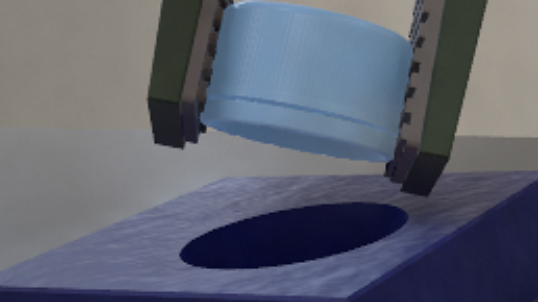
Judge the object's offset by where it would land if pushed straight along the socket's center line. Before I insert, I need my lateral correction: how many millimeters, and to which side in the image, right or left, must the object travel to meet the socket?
3 mm, left

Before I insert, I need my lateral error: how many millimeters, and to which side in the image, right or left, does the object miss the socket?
3 mm, right

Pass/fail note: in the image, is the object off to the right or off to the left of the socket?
Off to the right

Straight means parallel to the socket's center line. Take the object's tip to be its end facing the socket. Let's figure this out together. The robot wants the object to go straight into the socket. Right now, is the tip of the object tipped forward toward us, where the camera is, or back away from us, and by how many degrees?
Forward toward us, 16 degrees.

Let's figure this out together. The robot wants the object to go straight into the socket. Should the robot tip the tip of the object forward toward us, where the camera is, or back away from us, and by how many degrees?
Back away from us, 16 degrees.

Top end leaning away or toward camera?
away

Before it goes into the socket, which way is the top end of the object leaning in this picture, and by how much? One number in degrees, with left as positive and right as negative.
-21°

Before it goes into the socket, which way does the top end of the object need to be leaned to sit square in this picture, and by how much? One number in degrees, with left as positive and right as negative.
21°

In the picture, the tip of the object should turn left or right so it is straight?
right
